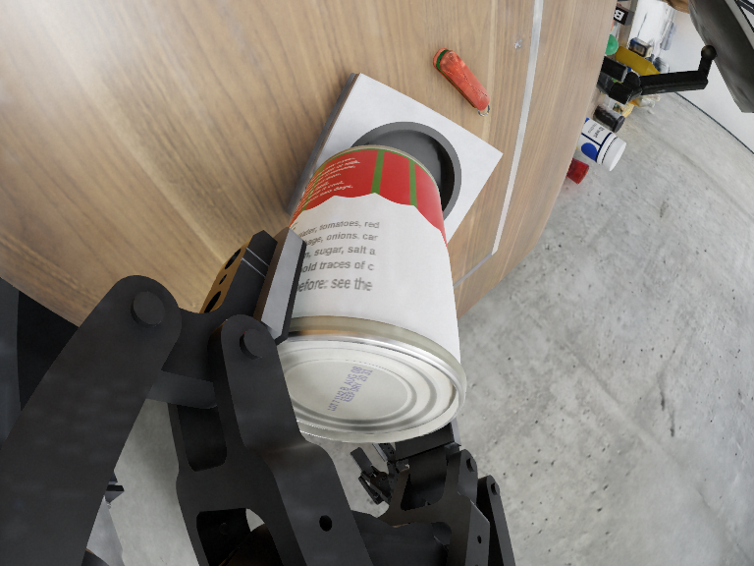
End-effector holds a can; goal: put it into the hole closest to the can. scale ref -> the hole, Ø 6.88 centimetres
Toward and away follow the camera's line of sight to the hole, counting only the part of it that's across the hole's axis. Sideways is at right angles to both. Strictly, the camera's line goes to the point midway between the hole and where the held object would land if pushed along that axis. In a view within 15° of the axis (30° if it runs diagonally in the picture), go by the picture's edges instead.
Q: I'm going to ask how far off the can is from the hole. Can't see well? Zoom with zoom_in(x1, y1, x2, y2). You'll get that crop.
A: zoom_in(200, 0, 630, 430)
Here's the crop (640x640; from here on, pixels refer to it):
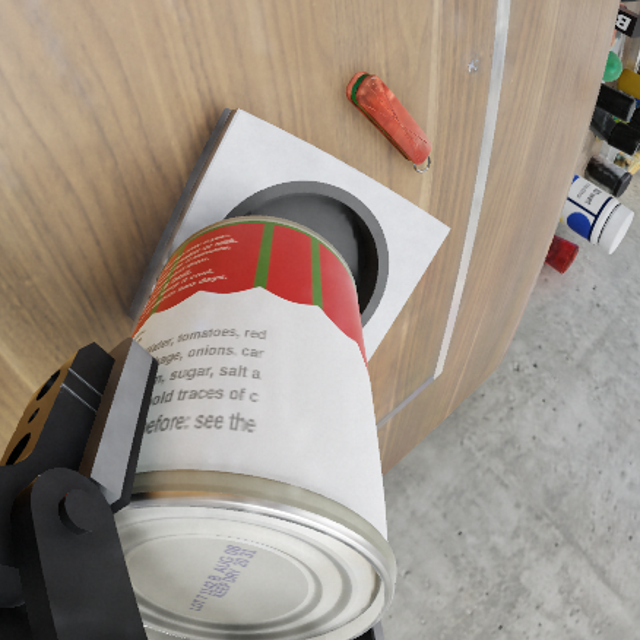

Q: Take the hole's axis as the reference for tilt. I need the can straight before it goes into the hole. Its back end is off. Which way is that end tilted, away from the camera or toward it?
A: Away from the camera.

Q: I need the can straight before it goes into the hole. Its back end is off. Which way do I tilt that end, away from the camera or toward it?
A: Toward the camera.

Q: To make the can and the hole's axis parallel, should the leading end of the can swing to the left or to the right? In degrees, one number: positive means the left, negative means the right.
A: 15.2

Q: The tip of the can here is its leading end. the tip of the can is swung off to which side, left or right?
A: right
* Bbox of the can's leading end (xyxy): [158, 214, 356, 386]
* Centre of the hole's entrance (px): [300, 274]
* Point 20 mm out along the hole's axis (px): [311, 290]

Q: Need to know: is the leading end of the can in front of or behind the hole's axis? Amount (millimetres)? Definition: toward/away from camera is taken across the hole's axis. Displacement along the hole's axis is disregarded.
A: In front, 12.2 mm

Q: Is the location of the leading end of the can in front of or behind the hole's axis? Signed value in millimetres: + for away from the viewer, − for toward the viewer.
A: -12.2
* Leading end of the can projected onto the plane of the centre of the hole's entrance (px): [243, 272]
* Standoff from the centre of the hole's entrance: 40.6 mm
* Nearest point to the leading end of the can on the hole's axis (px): [324, 311]
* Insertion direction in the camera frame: [-0.14, -0.56, 0.82]
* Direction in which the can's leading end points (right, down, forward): [0.07, -0.70, 0.71]
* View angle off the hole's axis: 21.5°
